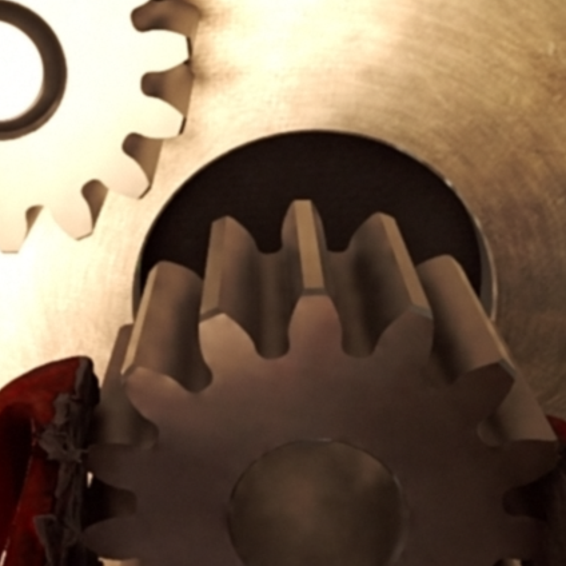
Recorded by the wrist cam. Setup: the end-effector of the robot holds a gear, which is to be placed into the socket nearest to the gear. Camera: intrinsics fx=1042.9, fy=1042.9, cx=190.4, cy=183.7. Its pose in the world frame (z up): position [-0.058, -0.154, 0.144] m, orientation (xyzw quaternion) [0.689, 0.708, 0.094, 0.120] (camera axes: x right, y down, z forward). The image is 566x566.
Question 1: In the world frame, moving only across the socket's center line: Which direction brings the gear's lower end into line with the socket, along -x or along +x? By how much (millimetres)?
+x, 5.3 mm
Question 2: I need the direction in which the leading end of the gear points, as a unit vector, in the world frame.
[0.02, 0.02, -1.00]
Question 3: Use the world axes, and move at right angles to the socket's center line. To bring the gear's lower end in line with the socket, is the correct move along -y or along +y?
+y
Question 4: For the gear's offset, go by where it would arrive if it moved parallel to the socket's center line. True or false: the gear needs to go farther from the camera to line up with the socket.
True
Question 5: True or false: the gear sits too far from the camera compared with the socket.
False
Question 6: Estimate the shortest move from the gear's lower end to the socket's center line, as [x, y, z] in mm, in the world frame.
[5.3, 3.5, 0.0]
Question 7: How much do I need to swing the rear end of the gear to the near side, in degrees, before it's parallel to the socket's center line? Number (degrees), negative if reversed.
-1.5
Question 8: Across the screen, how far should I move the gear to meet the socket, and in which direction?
2.4 mm to the right
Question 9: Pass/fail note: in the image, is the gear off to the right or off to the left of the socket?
Off to the left
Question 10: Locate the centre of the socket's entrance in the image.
(312, 305)
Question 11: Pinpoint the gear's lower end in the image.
(305, 384)
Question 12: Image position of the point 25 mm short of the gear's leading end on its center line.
(317, 518)
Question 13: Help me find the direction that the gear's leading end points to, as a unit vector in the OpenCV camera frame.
[0.06, -0.28, 0.96]
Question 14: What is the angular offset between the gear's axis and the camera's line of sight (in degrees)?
27.0°
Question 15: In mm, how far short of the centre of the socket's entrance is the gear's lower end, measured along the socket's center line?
33.5 mm
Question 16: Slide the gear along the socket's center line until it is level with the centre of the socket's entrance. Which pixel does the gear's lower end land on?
(289, 269)
